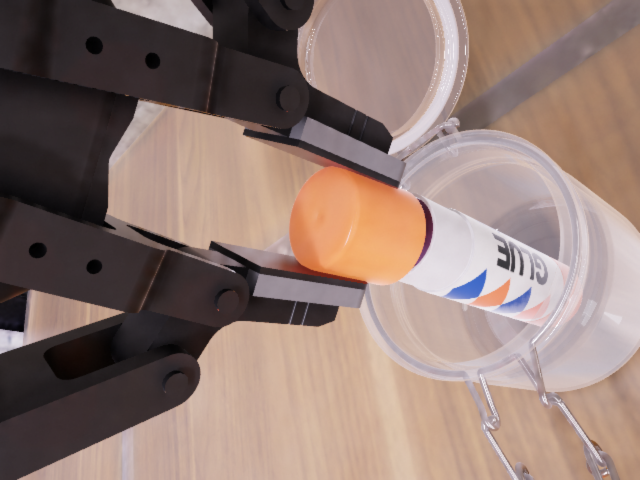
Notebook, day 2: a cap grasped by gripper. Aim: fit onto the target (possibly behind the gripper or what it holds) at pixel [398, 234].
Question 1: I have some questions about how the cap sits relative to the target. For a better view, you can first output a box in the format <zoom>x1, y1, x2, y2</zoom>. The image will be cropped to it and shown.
<zoom>310, 150, 490, 330</zoom>
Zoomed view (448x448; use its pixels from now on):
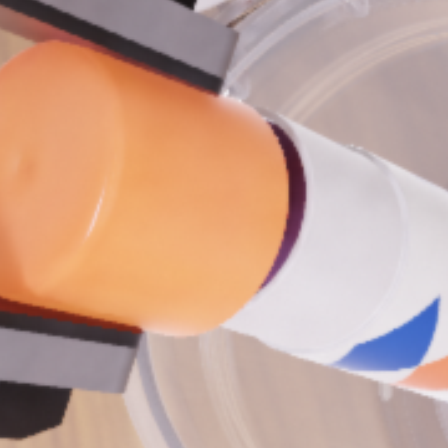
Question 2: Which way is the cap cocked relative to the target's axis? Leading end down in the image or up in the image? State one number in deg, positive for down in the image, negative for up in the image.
-3.6
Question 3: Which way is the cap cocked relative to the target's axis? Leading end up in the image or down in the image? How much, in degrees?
Up, 3.6°
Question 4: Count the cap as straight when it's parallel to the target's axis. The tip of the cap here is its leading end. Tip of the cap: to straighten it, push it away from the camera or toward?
Away
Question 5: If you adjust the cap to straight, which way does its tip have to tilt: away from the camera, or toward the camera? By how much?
Away from the camera, 3.2 degrees
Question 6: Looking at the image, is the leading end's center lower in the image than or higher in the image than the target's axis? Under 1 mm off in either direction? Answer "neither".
Lower
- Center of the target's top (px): [219, 210]
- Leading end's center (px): [193, 215]
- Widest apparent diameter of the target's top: 222 px
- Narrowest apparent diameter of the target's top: 167 px
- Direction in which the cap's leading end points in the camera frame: [0.76, 0.19, 0.62]
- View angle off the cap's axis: 45.4°
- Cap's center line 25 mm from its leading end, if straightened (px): [34, 154]
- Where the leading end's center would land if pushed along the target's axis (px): [215, 223]
